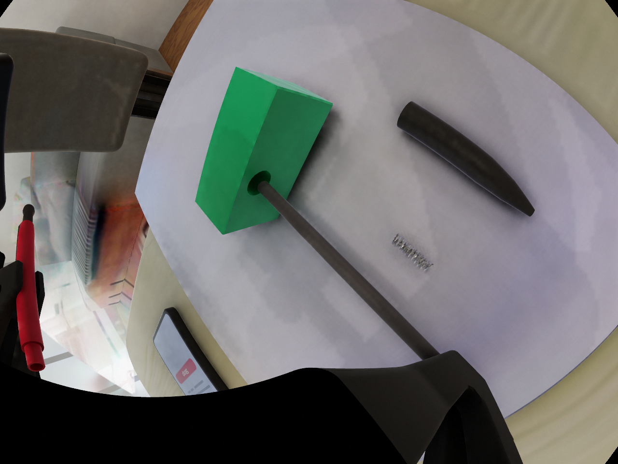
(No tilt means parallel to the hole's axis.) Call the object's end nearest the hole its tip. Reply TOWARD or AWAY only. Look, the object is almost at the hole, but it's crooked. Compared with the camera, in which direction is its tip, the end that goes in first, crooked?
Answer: AWAY
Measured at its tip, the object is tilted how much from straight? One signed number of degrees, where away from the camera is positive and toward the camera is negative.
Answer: +7°
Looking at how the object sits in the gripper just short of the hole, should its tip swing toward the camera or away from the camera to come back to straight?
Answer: Its tip should swing 7° toward the camera.
